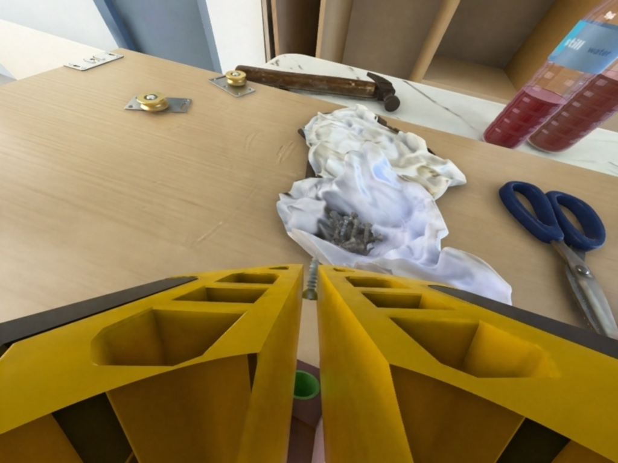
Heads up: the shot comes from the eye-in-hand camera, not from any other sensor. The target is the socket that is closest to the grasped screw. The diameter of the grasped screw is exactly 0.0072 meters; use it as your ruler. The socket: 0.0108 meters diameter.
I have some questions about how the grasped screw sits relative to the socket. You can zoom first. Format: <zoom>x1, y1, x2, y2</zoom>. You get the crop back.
<zoom>170, 203, 430, 463</zoom>
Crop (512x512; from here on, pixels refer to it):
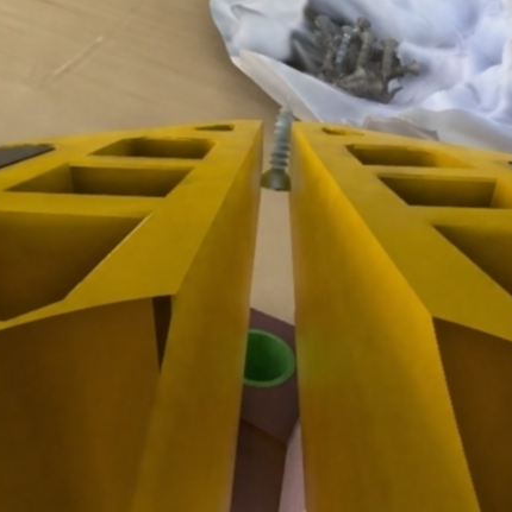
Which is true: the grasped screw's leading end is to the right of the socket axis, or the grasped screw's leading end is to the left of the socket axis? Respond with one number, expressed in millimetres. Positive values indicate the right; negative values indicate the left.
-0.8
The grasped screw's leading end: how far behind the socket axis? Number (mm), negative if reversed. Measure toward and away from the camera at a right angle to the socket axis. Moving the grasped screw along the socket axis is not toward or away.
4.9
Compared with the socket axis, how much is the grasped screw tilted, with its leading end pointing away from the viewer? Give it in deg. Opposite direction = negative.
0
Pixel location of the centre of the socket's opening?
[255, 355]
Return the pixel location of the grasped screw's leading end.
[274, 188]
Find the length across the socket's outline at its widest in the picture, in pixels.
68 px
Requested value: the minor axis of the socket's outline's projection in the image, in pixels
47 px
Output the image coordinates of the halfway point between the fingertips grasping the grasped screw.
[276, 152]
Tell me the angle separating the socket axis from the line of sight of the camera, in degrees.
57 deg
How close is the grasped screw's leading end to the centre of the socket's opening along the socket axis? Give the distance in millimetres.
24.9 mm
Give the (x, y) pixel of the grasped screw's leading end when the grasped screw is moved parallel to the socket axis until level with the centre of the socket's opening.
[253, 334]
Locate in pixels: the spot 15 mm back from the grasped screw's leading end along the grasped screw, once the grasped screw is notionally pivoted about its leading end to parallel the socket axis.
[287, 104]
